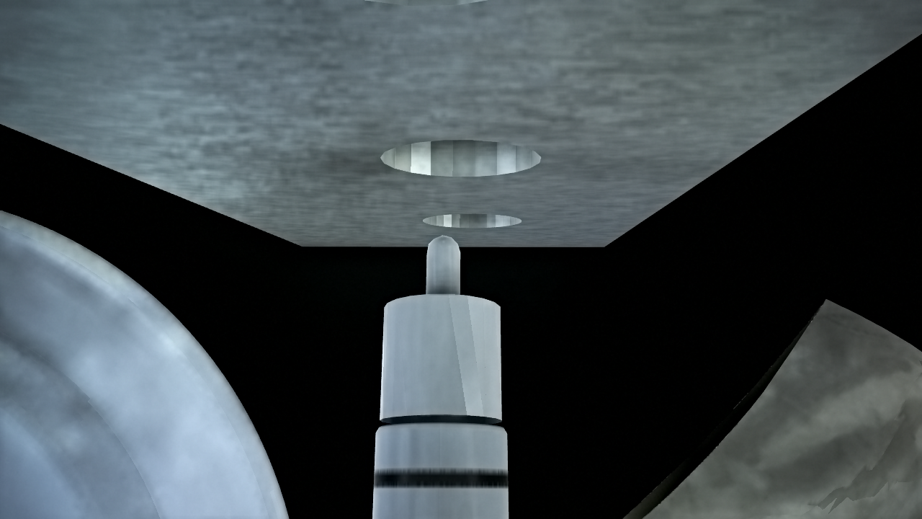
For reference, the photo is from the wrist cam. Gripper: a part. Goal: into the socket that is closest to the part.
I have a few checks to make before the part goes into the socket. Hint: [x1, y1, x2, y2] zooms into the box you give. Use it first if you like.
[180, 60, 630, 510]
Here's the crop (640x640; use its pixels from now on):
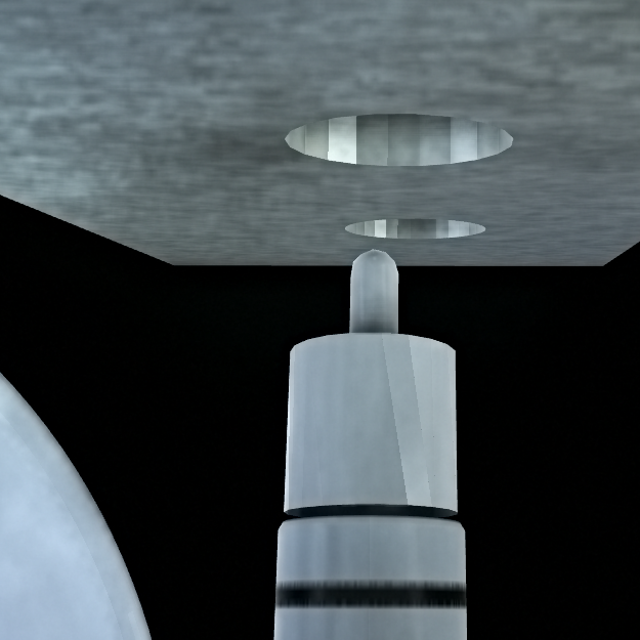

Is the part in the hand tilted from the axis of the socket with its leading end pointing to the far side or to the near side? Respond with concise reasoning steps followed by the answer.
If it were straight, the part would be seen about 83° from end-on
It's seen about 70° from end-on
Its back end leans 83 - 70 = 13° to the near side, so its leading end points to the far side
Answer: far side

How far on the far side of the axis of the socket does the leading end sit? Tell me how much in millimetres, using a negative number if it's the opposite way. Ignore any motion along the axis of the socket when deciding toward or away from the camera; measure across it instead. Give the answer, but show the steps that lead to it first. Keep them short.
Leading end at (374, 251), socket at (399, 142)
Gap along the axis ≈ 7.7 mm
Pushed straight in, it lands at (375, 141)
Its miss has a component of 1.6 px to the near side
Scale that way ≈ 3.27 px/mm
Offset = 1.6 / 3.27 = 0.5 mm
Answer: -0.5
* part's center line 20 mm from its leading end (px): (371, 550)
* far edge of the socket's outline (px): (397, 166)
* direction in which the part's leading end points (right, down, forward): [0.00, -0.95, 0.31]
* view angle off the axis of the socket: 77°
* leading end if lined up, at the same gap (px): (398, 252)
